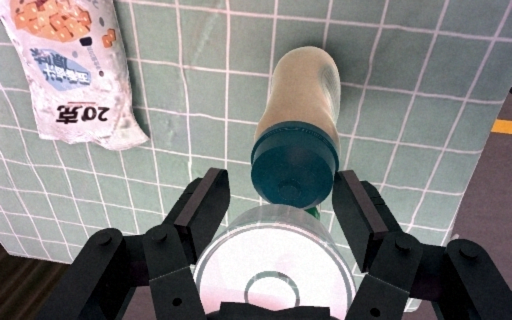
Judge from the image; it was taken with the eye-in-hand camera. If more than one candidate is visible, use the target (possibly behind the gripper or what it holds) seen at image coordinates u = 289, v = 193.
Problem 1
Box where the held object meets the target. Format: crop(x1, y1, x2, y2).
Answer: crop(160, 70, 410, 320)
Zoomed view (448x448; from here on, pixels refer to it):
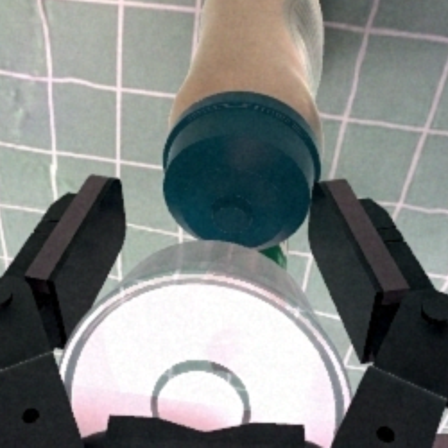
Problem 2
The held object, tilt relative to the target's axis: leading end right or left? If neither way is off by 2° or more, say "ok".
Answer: ok
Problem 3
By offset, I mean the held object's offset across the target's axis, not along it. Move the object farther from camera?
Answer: Yes
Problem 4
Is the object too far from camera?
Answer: No
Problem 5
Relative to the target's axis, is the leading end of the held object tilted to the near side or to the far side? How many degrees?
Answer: 24.9° to the far side
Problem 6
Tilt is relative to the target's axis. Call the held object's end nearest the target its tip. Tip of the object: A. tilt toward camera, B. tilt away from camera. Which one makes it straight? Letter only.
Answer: A
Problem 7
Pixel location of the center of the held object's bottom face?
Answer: (209, 343)
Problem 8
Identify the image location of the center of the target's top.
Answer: (231, 220)
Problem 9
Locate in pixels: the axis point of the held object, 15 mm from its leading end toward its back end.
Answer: (204, 378)
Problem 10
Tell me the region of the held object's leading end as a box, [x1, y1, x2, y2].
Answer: [103, 239, 319, 440]
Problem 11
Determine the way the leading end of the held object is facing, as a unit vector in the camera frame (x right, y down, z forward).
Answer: [0.13, -0.19, 0.97]
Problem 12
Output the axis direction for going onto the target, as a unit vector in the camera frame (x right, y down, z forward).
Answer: [0.18, -0.58, 0.79]
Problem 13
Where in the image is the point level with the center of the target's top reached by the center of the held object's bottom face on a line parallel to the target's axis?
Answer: (230, 216)
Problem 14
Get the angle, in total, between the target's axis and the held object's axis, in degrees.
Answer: 24.9
